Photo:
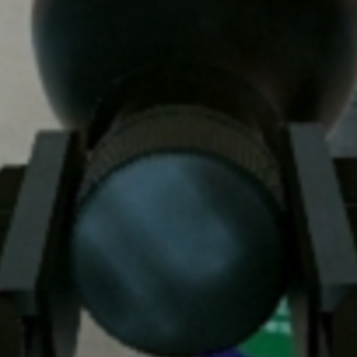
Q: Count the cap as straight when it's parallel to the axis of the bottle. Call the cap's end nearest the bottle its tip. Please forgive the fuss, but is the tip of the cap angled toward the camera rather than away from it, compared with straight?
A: No
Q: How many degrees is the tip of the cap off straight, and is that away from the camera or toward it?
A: 16°, away from the camera
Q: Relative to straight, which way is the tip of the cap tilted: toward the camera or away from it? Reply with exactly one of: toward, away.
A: away
